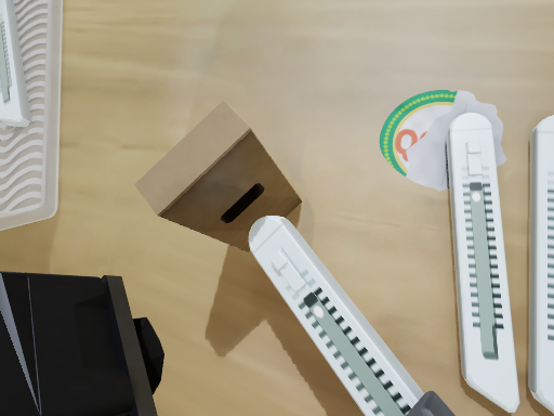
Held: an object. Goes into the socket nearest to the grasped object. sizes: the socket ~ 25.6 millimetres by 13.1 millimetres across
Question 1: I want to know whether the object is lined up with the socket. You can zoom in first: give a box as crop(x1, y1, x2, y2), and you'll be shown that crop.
crop(130, 136, 410, 416)
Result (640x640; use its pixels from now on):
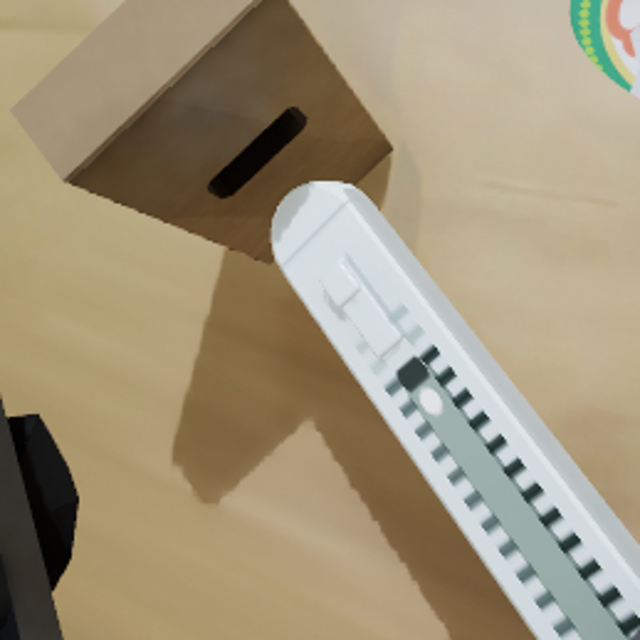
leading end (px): (296, 195)
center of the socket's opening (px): (258, 154)
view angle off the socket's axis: 65.1 deg
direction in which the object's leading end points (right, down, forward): [-0.57, -0.73, 0.37]
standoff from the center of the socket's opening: 10.8 mm
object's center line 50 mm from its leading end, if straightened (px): (457, 378)
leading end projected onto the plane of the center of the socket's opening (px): (266, 160)

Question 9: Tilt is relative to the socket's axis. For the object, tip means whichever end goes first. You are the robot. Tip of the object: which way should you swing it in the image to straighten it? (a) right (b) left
b

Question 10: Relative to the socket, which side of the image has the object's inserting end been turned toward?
Right

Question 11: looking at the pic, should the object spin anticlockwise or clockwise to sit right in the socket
clockwise

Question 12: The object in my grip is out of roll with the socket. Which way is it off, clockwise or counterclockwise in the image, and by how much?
Counterclockwise, by 17.6°.

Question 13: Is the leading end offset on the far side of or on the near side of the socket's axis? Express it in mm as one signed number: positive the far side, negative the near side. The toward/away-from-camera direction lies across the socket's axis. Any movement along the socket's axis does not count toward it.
4.9

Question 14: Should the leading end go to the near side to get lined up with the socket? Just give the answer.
yes
